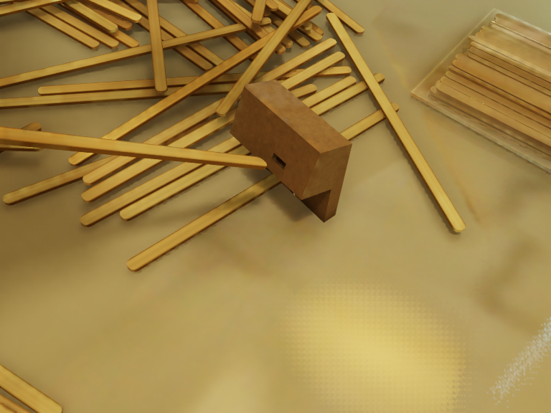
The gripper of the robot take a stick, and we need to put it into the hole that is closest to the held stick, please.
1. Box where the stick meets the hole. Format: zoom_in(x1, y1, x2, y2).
zoom_in(190, 120, 310, 240)
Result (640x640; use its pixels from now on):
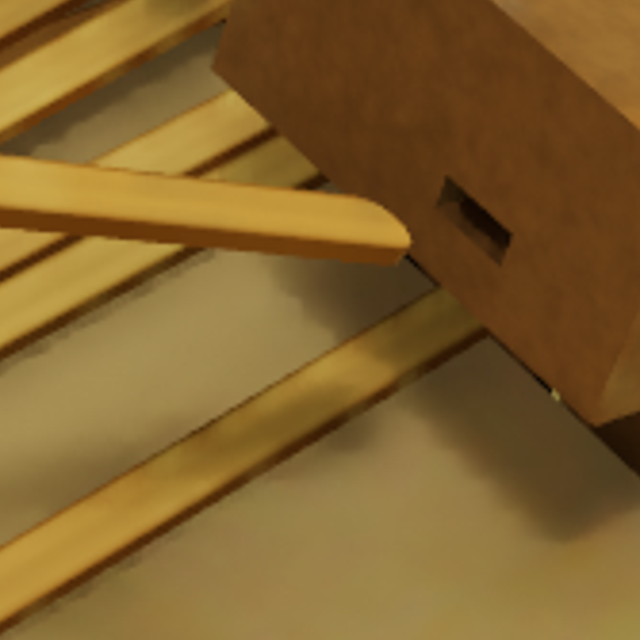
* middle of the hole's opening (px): (473, 220)
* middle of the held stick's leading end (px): (396, 233)
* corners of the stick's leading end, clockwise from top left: (381, 200), (422, 249), (411, 266), (370, 217)
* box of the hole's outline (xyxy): [435, 174, 512, 266]
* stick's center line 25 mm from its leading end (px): (78, 199)
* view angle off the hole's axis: 47.3°
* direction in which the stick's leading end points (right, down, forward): [0.67, 0.02, 0.74]
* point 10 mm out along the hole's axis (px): (354, 255)
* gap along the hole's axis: 7.1 mm
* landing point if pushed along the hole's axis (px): (480, 208)

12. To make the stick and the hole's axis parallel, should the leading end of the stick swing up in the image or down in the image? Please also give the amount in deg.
up, 15.3°

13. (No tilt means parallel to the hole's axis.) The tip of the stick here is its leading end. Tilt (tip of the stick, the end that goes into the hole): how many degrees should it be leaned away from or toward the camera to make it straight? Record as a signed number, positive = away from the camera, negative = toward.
-7.2°

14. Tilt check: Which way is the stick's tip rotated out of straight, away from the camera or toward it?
The tip is rotated 7.2° away from the camera.
